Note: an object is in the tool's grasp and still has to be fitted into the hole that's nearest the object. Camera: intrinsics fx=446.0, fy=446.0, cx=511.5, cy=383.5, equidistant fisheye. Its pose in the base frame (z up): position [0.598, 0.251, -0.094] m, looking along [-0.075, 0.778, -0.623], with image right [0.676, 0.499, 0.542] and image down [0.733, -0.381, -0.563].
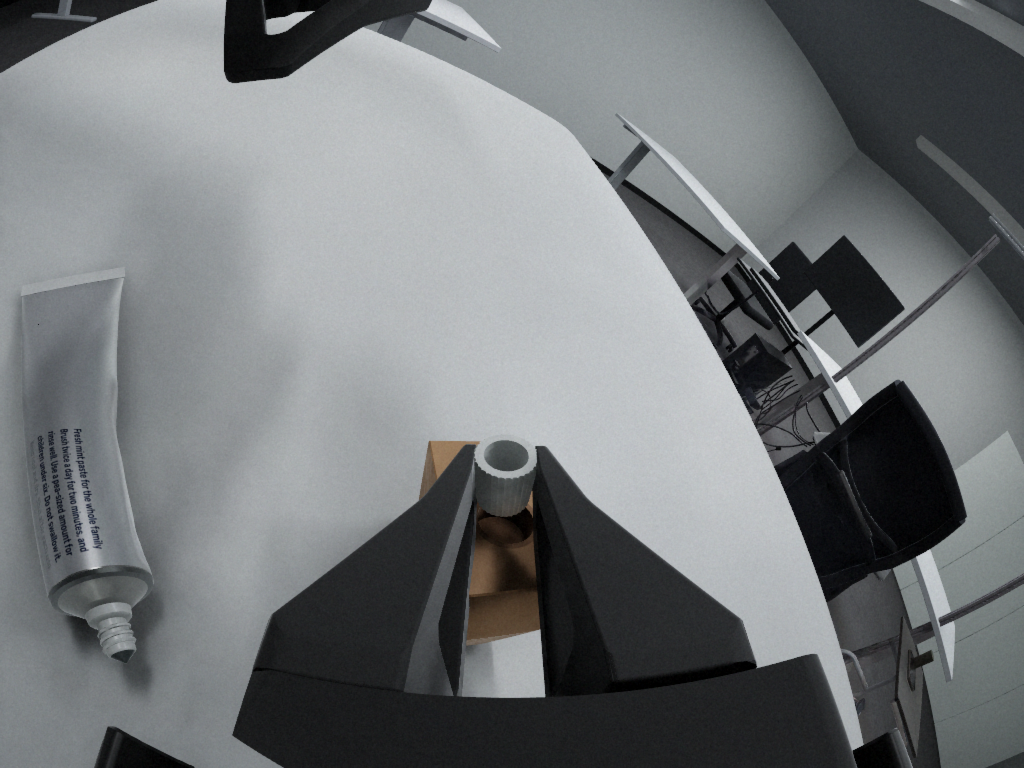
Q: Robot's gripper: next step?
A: Tilt the object's rear end 10° to the right and 3° further from the camera, pivoting on its leading end. Move the object 3.1 mm to the right. Then guide it straight in.
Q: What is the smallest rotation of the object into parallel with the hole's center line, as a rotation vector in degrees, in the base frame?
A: [-5, 9, -2]
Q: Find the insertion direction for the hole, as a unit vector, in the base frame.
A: [0.38, 0.00, -0.93]
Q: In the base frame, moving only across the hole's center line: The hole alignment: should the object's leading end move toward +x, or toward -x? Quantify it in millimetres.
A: +x, 2.6 mm
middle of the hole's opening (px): [506, 519]
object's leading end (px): [502, 498]
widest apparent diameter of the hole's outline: 58 px
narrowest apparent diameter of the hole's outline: 44 px
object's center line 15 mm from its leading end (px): [505, 458]
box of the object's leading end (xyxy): [475, 478, 528, 518]
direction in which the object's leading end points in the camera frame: [-0.07, 0.82, 0.57]
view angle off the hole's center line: 40°
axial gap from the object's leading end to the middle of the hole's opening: 8.5 mm
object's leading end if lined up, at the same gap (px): [513, 500]
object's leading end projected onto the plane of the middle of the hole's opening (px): [495, 516]
